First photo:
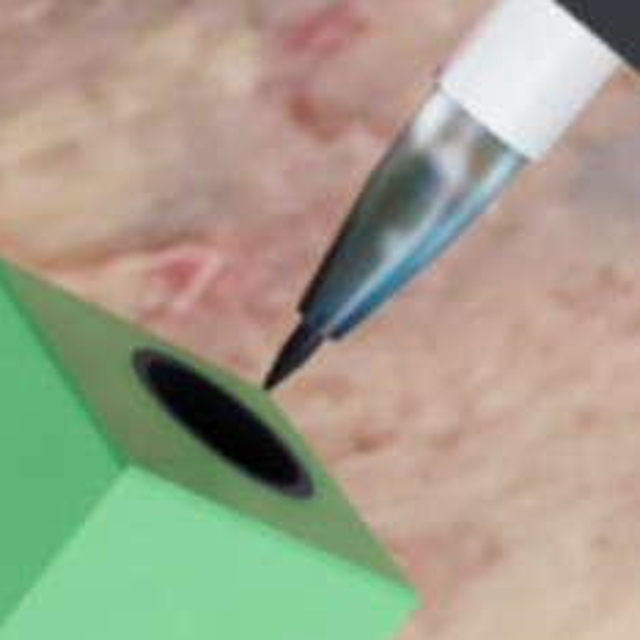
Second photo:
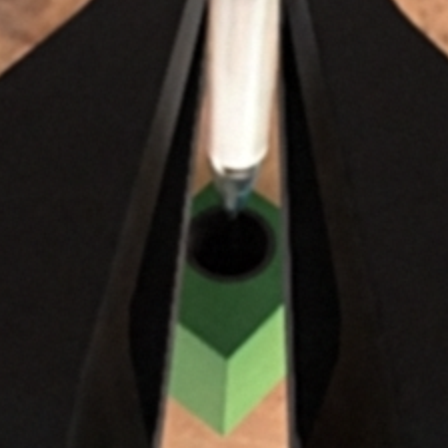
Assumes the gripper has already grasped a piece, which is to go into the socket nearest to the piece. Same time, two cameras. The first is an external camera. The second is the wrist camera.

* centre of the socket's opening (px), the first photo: (223, 423)
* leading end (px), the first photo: (263, 391)
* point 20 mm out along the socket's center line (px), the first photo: (400, 203)
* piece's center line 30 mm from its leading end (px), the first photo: (531, 61)
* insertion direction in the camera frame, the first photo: [-0.62, 0.74, 0.24]
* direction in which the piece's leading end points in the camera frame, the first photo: [-0.63, 0.74, 0.23]
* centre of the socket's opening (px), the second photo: (229, 242)
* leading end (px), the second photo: (231, 219)
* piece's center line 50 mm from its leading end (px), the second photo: (241, 42)
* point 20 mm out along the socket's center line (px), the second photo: (231, 187)
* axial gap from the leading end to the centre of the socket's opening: 2.8 mm
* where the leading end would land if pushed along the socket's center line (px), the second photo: (231, 226)
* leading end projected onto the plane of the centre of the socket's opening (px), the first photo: (239, 420)

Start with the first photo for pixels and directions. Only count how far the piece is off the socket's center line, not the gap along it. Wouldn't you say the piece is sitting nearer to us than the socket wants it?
No

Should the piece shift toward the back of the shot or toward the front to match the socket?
Toward the front

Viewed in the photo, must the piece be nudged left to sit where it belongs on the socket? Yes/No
Yes

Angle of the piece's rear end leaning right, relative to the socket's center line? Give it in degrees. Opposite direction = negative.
0

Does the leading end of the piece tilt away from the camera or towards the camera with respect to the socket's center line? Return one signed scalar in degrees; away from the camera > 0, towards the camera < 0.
-1
